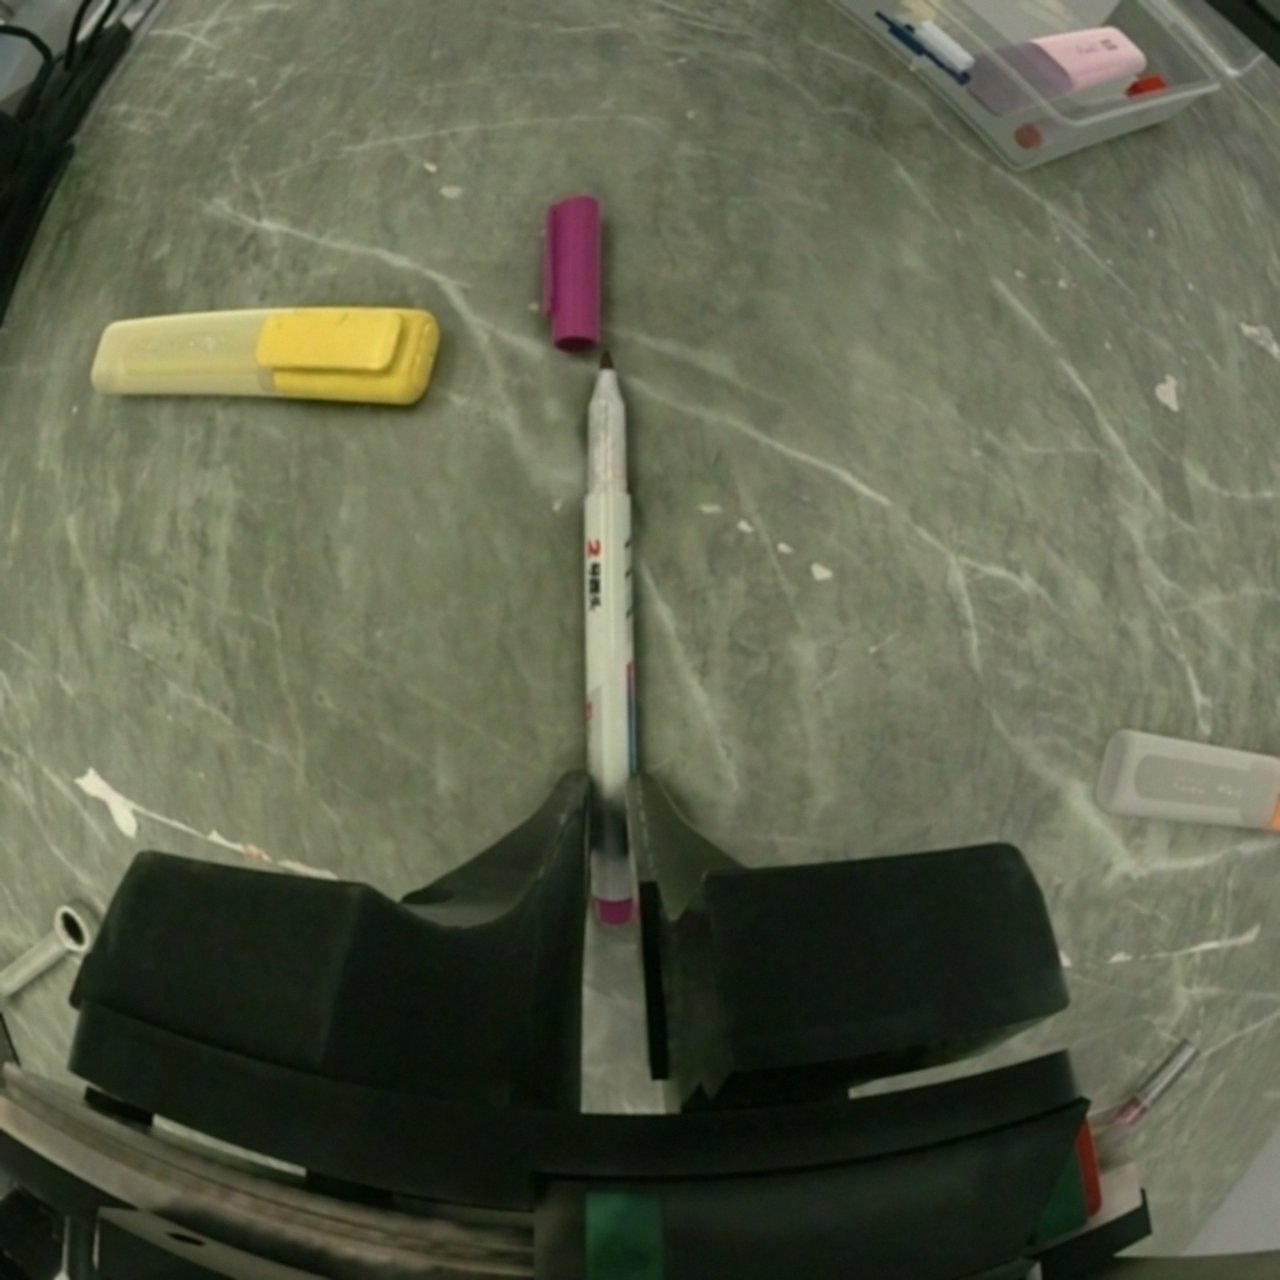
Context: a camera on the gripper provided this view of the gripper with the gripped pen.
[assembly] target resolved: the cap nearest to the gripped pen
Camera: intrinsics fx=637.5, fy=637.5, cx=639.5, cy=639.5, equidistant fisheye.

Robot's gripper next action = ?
Move the gripped pen 7 mm left. Then slide it straight in.
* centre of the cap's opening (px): (575, 344)
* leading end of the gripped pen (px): (606, 350)
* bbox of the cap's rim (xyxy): [555, 336, 595, 352]
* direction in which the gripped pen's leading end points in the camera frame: [-0.01, -1.00, -0.06]
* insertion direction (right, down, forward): [-0.03, -1.00, -0.05]
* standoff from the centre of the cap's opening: 2 mm
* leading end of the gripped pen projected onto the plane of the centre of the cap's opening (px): (606, 343)
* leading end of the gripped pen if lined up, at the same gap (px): (575, 352)
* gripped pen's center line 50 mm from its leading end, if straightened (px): (610, 561)
